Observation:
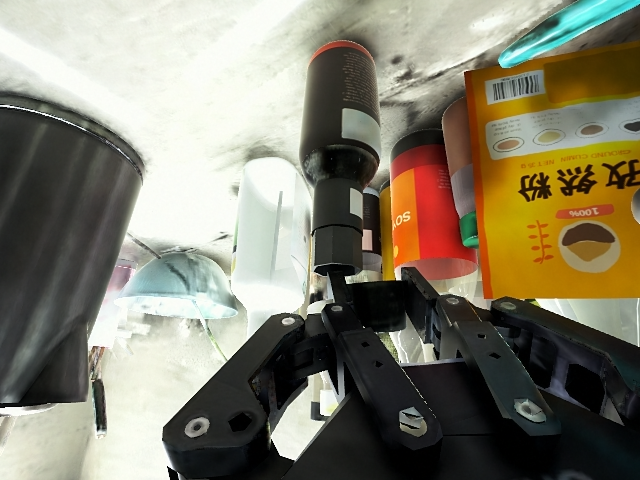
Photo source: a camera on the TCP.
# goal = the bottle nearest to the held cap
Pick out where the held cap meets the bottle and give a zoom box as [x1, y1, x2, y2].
[260, 230, 440, 410]
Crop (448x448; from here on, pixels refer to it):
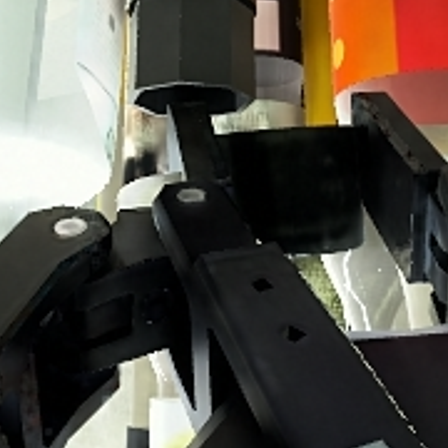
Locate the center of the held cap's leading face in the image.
(273, 131)
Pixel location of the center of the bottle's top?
(190, 101)
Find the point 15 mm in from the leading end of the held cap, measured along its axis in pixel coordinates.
(281, 204)
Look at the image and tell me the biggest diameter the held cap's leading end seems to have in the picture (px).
159
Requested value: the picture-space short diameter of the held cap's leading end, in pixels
6
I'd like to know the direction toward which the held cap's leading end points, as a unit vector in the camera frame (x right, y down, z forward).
[-0.08, -0.98, 0.18]
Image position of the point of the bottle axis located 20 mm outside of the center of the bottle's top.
(189, 193)
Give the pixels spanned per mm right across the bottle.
4.5
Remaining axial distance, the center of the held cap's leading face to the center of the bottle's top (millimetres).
8 mm
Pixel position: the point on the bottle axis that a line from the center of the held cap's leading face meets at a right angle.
(189, 135)
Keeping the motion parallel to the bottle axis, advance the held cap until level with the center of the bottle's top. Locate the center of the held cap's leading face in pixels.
(272, 97)
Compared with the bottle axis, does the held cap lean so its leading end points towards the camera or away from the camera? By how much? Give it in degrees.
12° towards
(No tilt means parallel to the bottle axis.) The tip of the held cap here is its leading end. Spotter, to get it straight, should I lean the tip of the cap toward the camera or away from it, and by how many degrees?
Away from the camera, 12°
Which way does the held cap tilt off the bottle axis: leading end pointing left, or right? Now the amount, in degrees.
5° left
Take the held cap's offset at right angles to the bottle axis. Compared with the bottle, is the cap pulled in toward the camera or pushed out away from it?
Pulled in
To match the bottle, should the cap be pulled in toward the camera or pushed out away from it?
Pushed out
